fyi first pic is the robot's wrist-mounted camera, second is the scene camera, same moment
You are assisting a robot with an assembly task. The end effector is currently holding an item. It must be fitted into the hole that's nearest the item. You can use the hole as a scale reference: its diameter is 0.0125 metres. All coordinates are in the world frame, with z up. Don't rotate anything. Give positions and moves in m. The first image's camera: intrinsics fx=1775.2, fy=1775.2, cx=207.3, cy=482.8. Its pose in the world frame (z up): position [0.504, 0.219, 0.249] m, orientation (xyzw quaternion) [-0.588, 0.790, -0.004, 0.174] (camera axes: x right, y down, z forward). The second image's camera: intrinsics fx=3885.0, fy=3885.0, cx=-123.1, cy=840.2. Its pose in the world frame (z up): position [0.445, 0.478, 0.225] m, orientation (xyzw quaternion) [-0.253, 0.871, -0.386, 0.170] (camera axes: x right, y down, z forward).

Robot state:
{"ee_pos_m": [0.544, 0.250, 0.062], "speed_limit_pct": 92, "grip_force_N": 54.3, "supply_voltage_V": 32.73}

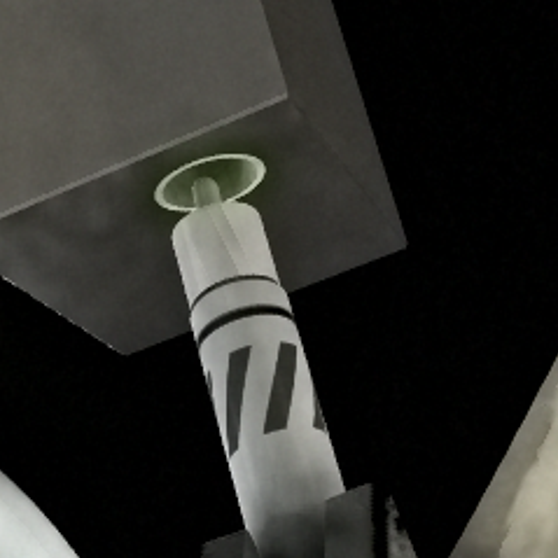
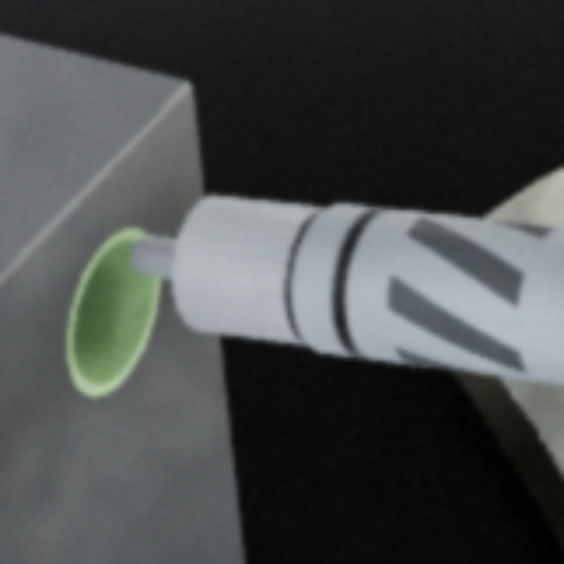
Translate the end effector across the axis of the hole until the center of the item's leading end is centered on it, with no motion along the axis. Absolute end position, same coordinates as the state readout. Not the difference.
[0.544, 0.250, 0.056]
